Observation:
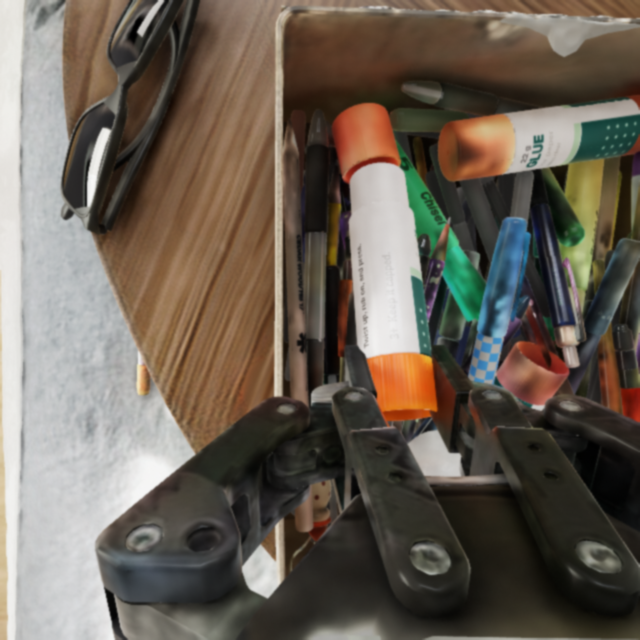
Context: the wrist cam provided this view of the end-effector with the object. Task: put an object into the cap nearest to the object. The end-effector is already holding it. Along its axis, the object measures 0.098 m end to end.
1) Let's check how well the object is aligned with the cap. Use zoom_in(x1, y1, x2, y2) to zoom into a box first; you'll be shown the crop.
zoom_in(250, 80, 540, 370)
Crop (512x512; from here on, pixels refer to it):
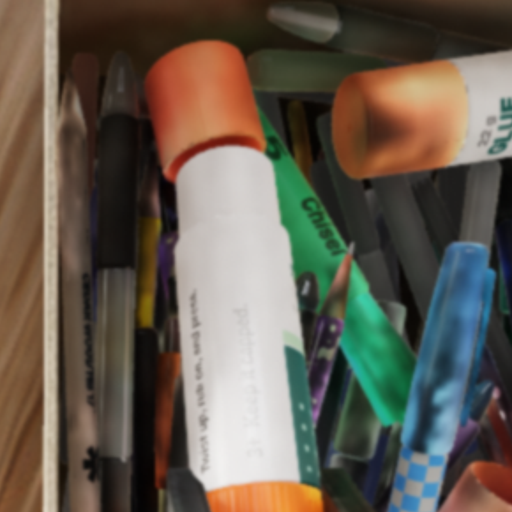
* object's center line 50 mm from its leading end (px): (243, 368)
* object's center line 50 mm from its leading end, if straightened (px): (273, 378)

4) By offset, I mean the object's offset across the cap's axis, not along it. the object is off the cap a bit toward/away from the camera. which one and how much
toward, 8 mm

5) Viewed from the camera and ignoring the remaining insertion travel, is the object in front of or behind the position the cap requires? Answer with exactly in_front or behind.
in_front

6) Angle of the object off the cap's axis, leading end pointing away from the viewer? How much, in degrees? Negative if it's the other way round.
+15

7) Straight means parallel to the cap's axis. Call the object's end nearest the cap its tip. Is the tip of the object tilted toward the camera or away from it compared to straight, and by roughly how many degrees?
Away from the camera, 15°
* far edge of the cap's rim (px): (219, 180)
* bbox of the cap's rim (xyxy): [167, 135, 262, 184]

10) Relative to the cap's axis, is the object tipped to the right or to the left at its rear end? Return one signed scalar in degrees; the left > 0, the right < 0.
+7
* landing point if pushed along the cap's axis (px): (216, 146)
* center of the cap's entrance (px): (214, 161)
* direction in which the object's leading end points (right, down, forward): [-0.04, -0.93, 0.36]
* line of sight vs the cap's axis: 65°

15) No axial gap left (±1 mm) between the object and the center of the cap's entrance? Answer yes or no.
no
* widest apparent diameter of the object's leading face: 99 px
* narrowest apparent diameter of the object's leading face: 62 px
